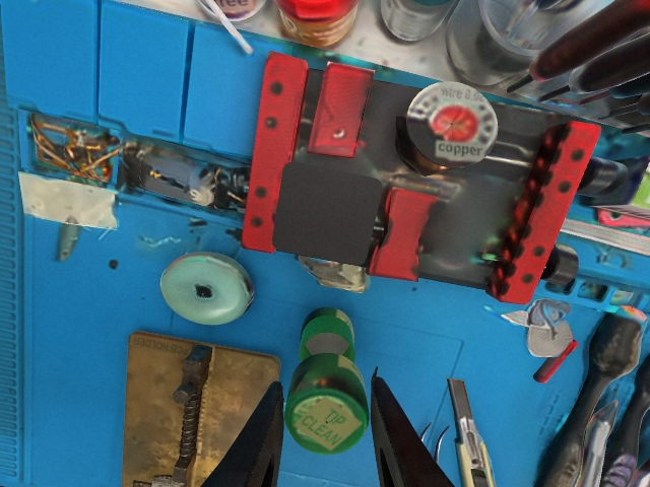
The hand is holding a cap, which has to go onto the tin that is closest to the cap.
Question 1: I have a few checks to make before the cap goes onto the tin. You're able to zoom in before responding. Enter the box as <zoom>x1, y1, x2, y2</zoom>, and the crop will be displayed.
<zoom>250, 290, 410, 450</zoom>
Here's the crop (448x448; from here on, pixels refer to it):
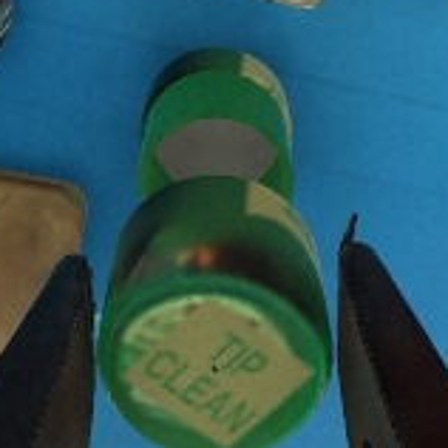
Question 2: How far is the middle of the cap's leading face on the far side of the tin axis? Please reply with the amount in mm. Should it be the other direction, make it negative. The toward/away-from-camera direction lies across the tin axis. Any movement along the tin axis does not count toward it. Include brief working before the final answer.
Leading end at (216, 268), tin at (215, 182)
Gap along the axis ≈ 15.3 mm
Pushed straight on, it lands at (216, 199)
Its miss has a component of 17.0 px away from the camera
Scale that way ≈ 5.36 px/mm
Offset = 17.0 / 5.36 = 3.2 mm
Answer: 3.2
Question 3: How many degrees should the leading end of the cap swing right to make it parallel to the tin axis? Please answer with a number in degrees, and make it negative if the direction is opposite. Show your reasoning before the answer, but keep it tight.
Leading end at (216, 268)
10 mm back along its center line: (215, 323)
If it were straight, that would be at (215, 324)
The difference has a component of 0.4 px left
At about 7.58 px/mm, that's 0.4 / 7.58 = 0.1 mm
Its tail end leans asin(0.1 / 10) = 1° that way, so its leading end points right
Answer: -1
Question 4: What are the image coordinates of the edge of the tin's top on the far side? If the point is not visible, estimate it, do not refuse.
(214, 252)
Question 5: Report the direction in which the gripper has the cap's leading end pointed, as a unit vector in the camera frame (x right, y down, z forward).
[0.02, -0.17, 0.99]
